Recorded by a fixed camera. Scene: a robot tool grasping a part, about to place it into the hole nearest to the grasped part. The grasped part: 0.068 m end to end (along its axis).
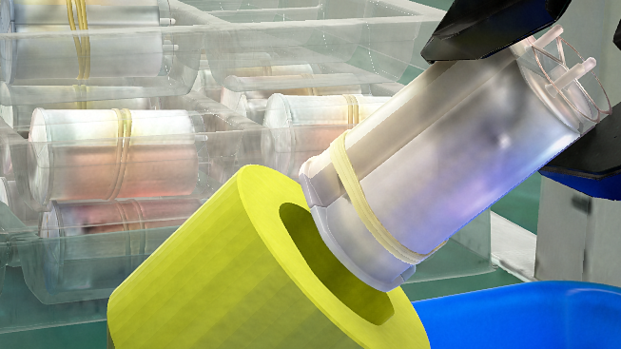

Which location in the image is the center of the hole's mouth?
(338, 264)
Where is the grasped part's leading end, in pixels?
(355, 225)
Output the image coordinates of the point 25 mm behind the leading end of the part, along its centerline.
(433, 165)
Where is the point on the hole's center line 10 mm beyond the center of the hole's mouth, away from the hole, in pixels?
(367, 236)
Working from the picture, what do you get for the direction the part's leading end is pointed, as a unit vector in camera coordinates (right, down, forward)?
[-0.71, 0.57, 0.40]
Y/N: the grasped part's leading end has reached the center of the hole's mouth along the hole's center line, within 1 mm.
No
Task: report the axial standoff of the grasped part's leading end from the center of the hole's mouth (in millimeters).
10.0
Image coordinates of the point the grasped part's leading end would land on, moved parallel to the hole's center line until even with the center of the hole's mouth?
(326, 253)
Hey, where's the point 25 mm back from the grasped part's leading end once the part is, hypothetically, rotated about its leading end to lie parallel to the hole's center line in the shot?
(431, 155)
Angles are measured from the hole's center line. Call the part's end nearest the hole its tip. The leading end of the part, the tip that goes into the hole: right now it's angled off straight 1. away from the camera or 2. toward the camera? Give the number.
1
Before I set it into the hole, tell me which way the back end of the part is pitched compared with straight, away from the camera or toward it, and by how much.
Toward the camera by 10°
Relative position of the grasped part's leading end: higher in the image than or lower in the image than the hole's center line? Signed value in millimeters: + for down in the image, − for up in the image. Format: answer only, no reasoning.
-3.9
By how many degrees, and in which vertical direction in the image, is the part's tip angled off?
4° up
